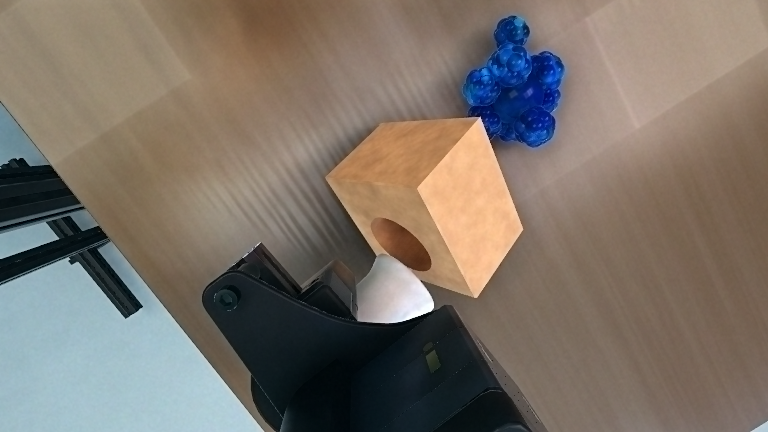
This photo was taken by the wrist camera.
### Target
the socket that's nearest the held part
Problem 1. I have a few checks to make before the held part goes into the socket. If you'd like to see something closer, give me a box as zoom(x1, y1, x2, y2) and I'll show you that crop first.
zoom(330, 180, 510, 360)
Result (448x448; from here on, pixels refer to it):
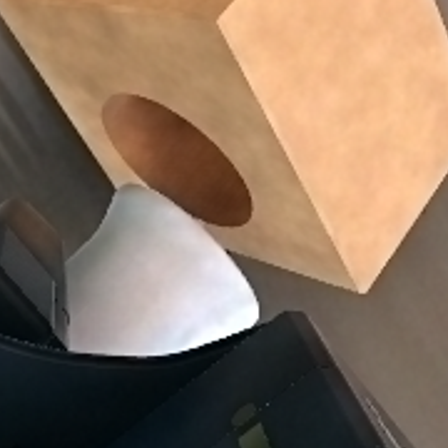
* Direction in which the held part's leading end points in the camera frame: [0.69, -0.63, 0.35]
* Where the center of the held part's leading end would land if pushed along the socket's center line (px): (225, 204)
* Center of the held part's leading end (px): (187, 252)
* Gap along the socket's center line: 10 mm
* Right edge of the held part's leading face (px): (255, 320)
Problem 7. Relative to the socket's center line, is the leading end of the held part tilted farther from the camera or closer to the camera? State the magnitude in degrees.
Closer, 4.4°
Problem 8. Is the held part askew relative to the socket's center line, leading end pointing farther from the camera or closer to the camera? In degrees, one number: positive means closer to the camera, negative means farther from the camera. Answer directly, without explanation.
4.4
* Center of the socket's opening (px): (174, 162)
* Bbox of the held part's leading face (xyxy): [120, 180, 260, 321]
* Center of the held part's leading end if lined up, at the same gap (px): (135, 208)
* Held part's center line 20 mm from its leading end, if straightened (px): (108, 352)
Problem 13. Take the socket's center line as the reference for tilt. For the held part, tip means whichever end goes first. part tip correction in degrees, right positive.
-5.9
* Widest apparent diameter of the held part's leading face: 191 px
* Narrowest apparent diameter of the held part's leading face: 53 px
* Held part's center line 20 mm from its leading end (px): (97, 343)
